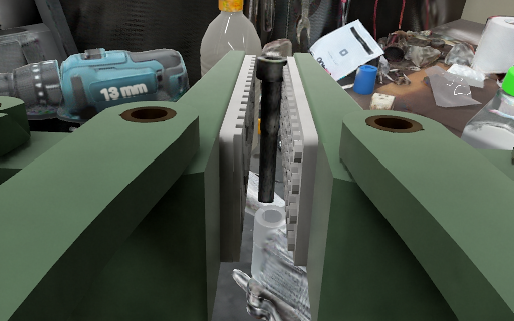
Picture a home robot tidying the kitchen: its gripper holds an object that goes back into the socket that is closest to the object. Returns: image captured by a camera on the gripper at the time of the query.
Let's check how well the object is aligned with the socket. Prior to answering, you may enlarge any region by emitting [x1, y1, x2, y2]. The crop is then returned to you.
[180, 110, 320, 250]
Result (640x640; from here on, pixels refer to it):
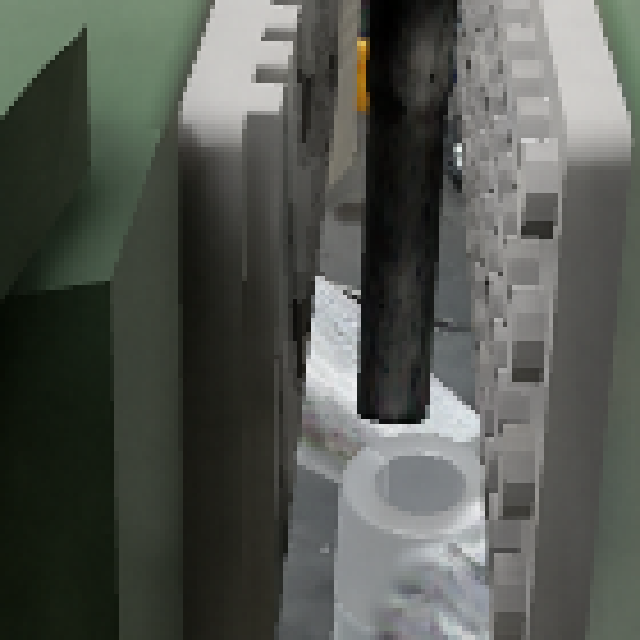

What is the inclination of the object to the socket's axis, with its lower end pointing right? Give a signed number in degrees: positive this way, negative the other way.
1

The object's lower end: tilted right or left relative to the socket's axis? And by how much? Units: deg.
1° right

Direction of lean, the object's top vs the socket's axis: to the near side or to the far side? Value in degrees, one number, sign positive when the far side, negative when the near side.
4

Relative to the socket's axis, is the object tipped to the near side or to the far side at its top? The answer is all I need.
Far side

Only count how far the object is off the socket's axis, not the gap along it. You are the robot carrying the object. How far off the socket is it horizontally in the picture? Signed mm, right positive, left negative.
-2 mm

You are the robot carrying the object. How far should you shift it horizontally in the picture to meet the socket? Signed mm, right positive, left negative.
+2 mm

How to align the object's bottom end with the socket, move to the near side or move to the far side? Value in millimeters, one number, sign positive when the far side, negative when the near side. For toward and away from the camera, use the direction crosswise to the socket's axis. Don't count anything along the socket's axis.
-3
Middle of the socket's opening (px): [420, 482]
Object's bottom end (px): [391, 417]
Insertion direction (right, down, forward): [-0.04, 0.83, 0.56]
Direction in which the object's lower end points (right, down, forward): [-0.03, 0.86, 0.51]
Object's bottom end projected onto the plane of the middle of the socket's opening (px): [389, 454]
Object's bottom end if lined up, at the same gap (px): [423, 444]
